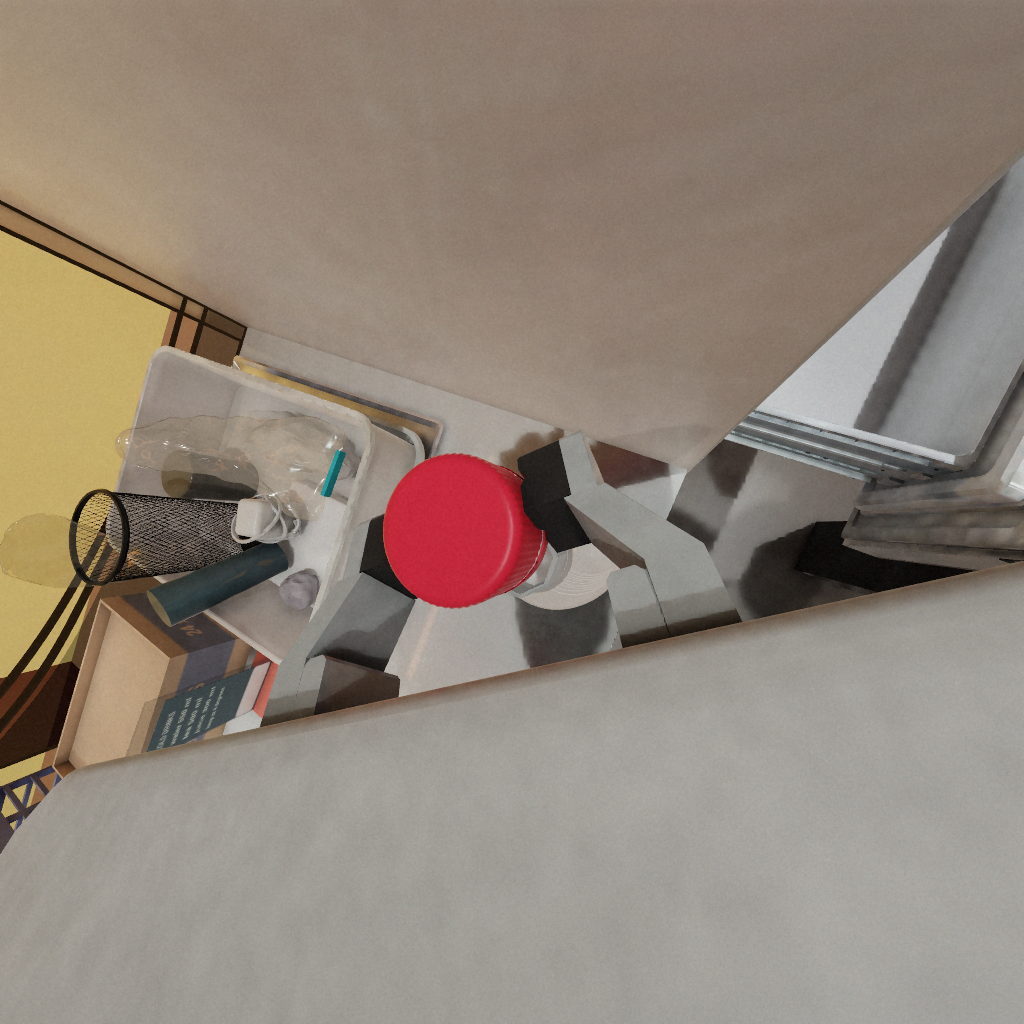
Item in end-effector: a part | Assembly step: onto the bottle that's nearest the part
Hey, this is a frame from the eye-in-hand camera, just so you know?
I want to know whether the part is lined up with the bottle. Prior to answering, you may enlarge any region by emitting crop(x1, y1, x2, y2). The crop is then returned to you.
crop(400, 420, 620, 640)
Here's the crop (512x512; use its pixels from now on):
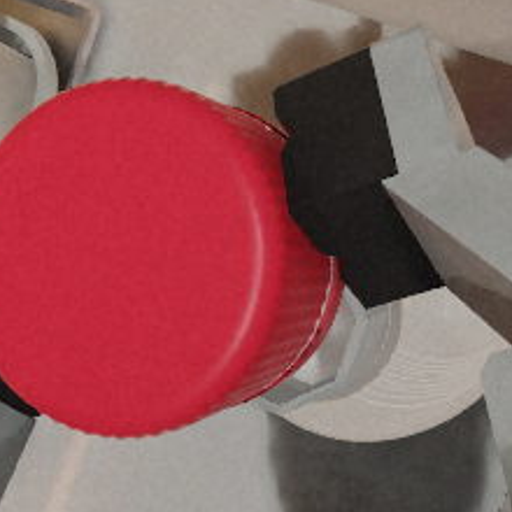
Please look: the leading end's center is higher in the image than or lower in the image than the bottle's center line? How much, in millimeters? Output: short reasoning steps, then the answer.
Leading end at [202, 255], bottle at [275, 321]
Gap along the axis ≈ 30.1 mm
Pushed straight on, it lands at [285, 252]
Its miss has a component of 66.3 px up in the image
Scale that way ≈ 7.13 px/mm
Offset = 66.3 / 7.13 = 9.3 mm
Final answer: higher, 9.3 mm
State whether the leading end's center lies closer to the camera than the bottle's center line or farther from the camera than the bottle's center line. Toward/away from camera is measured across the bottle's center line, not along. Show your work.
Leading end at [202, 255], bottle at [275, 321]
Gap along the axis ≈ 30.1 mm
Pushed straight on, it lands at [285, 252]
Its miss has a component of 20.6 px closer to the camera
Scale that way ≈ 6.77 px/mm
Offset = 20.6 / 6.77 = 3.0 mm
Final answer: closer
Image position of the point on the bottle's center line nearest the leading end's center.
[189, 346]
